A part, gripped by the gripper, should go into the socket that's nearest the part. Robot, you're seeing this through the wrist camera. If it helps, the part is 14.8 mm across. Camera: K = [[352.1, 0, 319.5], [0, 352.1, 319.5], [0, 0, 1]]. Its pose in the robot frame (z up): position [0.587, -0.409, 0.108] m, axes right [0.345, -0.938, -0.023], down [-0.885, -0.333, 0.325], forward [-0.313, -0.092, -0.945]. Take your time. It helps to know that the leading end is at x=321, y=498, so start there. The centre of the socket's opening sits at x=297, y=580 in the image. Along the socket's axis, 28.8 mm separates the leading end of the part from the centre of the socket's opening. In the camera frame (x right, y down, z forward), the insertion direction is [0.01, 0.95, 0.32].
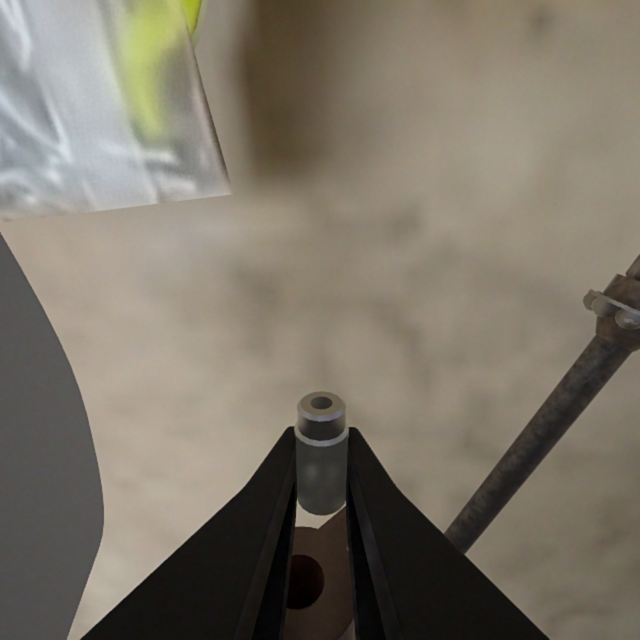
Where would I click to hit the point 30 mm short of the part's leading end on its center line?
x=321, y=415
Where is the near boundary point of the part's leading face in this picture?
x=323, y=519
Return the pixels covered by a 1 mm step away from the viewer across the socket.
3.2
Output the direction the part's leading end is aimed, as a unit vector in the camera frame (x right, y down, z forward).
[0.00, 0.93, 0.36]
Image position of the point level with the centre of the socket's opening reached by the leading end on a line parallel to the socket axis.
x=322, y=567
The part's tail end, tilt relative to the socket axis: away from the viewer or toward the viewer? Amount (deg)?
Toward, 2°
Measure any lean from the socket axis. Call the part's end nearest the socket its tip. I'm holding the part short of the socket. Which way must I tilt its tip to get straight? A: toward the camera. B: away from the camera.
A
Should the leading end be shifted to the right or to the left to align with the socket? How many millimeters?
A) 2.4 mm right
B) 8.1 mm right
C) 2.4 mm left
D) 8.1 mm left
D
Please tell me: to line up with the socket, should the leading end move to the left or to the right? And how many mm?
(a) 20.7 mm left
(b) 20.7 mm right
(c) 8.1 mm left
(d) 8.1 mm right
c
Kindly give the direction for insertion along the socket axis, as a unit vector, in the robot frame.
[-0.93, -0.35, 0.00]
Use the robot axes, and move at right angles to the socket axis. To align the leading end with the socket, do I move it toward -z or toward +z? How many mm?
+z, 4.1 mm
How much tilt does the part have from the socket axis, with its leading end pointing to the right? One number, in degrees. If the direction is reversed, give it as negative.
0
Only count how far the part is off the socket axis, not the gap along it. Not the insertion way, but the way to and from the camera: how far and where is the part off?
3.5 mm too far from the camera
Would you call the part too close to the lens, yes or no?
No
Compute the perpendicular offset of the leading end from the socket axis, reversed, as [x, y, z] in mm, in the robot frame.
[-2.8, 7.3, 4.1]
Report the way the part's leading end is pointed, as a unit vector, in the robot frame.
[-0.94, -0.35, -0.04]
